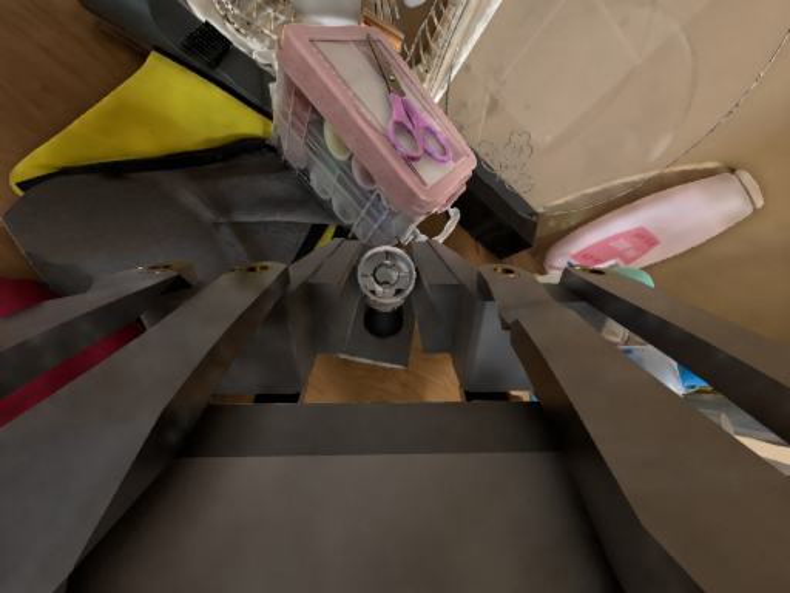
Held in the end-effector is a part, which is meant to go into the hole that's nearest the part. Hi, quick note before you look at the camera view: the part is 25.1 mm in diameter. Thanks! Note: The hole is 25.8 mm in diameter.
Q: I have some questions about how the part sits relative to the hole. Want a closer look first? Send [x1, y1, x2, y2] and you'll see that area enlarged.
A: [290, 210, 450, 370]
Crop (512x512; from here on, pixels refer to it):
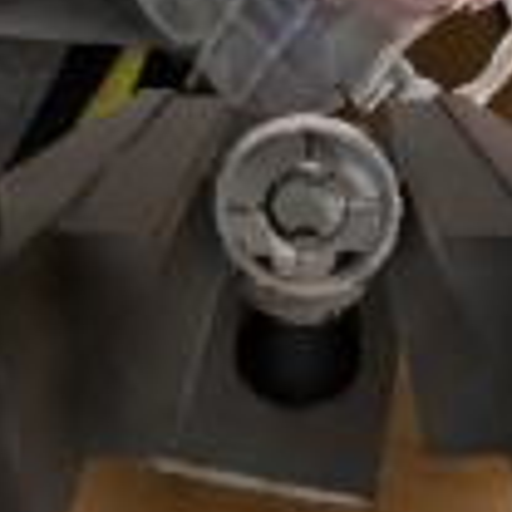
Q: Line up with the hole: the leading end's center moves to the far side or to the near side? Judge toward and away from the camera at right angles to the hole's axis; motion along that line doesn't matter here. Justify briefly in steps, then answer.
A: Leading end at (304, 251), hole at (298, 338)
Gap along the axis ≈ 14.8 mm
Pushed straight in, it lands at (303, 278)
Its miss has a component of 59.9 px to the far side
Scale that way ≈ 5.07 px/mm
Offset = 59.9 / 5.07 = 11.8 mm
Final answer: Near side
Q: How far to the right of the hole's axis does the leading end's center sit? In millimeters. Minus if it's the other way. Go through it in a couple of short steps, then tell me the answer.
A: Leading end at (304, 251), hole at (298, 338)
Gap along the axis ≈ 14.8 mm
Pushed straight in, it lands at (303, 278)
Its miss has a component of 4.7 px right
Scale that way ≈ 5.27 px/mm
Offset = 4.7 / 5.27 = 0.9 mm
Final answer: 0.9
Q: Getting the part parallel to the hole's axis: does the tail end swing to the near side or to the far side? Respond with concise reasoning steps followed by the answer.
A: If it were straight, the part would be seen about 20° from end-on
It's seen about 11° from end-on
Its tail end leans 20 - 11 = 9° to the near side, so its leading end points to the far side
Final answer: Far side
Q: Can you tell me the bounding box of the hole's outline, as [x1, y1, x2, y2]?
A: [228, 273, 366, 407]
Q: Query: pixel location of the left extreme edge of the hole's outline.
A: (228, 338)
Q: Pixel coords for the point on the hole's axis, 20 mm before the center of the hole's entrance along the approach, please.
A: (298, 309)
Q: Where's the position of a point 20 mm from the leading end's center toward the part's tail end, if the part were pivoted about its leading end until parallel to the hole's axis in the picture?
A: (304, 205)
